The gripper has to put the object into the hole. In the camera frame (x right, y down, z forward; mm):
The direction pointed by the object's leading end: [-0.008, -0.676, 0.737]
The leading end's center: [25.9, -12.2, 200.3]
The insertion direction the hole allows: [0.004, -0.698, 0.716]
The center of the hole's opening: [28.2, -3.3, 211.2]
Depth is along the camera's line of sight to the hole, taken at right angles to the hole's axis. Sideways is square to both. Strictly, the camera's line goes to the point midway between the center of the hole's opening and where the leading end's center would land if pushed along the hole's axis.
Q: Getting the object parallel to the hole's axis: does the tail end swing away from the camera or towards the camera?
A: Away

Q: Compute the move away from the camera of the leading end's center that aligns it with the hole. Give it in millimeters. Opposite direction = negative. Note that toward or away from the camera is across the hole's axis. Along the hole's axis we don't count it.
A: +14

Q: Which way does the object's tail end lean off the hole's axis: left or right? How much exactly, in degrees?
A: Right, 1 degree
